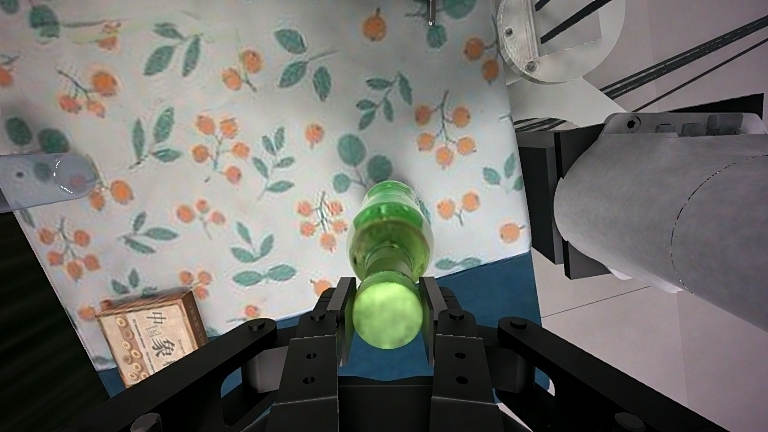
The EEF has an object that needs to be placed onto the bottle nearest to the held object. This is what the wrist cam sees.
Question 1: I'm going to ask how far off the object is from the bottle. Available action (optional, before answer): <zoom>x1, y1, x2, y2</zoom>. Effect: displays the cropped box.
<zoom>310, 230, 440, 360</zoom>
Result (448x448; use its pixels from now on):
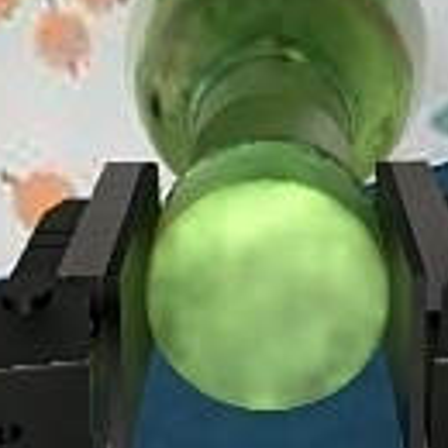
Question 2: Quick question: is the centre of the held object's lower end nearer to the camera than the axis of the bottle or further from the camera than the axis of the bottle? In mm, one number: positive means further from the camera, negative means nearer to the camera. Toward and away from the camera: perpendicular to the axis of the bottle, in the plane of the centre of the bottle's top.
0
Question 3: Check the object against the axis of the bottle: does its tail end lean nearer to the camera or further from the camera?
Nearer
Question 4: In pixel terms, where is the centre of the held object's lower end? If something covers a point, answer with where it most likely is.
[268, 243]
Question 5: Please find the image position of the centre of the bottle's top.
[270, 170]
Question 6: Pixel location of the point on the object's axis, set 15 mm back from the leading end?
[267, 291]
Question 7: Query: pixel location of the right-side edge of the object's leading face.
[382, 248]
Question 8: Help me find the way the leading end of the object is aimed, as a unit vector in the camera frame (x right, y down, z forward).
[0.02, -0.13, 0.99]
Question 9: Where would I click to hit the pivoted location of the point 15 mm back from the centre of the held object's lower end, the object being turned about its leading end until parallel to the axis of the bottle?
[266, 302]
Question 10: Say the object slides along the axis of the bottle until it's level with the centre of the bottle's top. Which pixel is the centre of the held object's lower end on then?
[271, 171]
